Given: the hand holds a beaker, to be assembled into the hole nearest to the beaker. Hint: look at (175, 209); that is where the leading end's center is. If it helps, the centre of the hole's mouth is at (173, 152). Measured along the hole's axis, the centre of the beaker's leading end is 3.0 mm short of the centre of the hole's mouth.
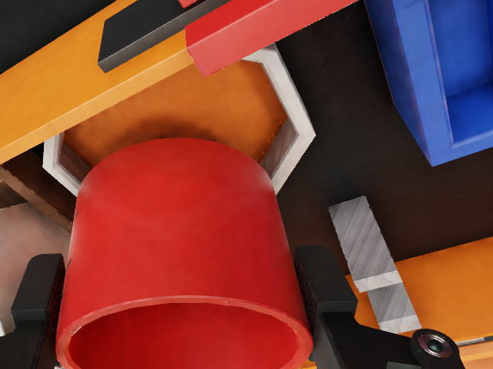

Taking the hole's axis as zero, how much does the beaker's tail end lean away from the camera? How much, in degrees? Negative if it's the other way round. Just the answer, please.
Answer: 0
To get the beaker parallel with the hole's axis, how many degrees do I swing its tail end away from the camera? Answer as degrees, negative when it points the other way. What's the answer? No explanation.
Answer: 0
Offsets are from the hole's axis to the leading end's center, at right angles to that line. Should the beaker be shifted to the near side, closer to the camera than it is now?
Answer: Yes
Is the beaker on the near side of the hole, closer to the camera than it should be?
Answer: No
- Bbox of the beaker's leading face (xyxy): [77, 136, 274, 262]
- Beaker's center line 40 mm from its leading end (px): (181, 348)
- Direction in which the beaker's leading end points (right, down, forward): [0.00, -0.73, 0.69]
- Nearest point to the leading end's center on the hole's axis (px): (173, 160)
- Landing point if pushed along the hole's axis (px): (174, 201)
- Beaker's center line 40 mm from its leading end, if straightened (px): (180, 348)
